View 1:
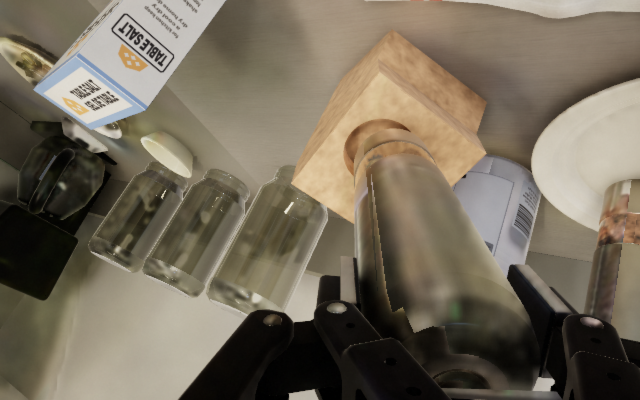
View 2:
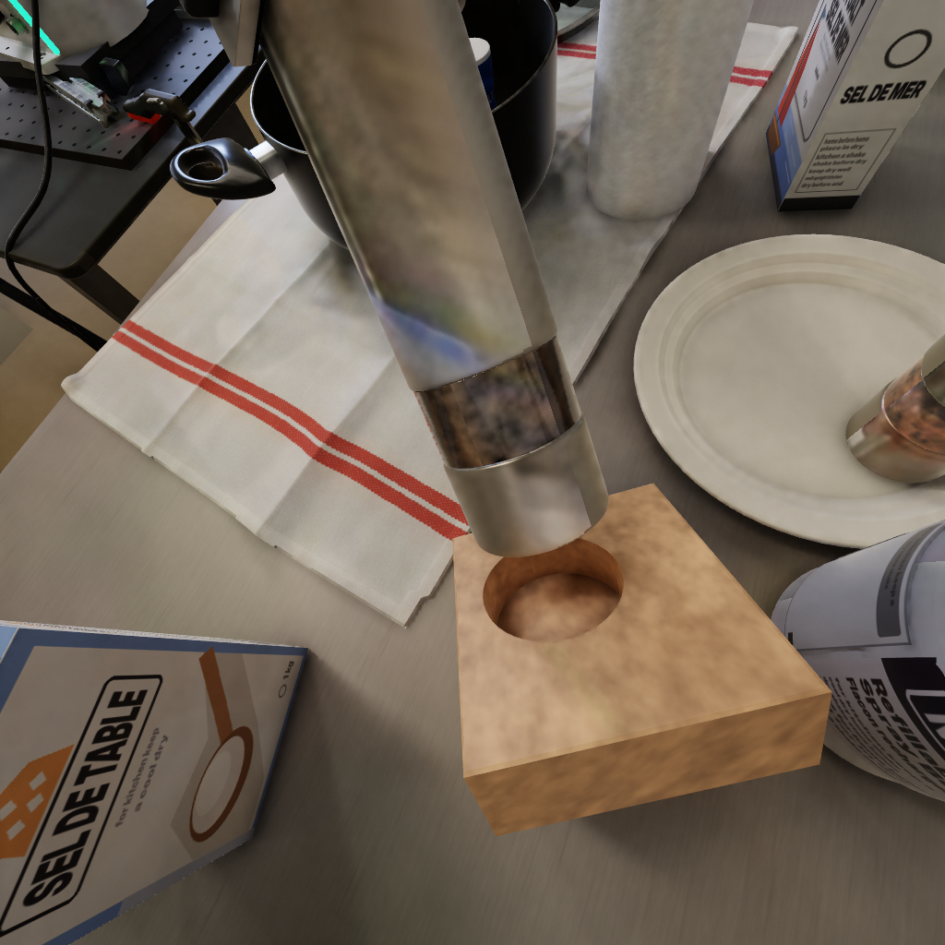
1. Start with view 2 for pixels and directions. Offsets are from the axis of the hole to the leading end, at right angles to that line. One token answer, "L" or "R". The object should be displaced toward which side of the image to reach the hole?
L
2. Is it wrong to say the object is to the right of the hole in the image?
No
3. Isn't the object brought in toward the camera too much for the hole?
No
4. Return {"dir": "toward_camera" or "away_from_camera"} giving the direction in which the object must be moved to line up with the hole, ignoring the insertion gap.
{"dir": "toward_camera"}
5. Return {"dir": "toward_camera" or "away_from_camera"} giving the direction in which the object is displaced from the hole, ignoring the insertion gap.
{"dir": "away_from_camera"}
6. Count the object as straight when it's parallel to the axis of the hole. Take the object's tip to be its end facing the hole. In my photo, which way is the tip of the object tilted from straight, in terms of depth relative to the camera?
Toward the camera
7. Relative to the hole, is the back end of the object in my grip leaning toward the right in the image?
No
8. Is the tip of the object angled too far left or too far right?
Too far right
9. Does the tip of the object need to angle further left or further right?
Further left
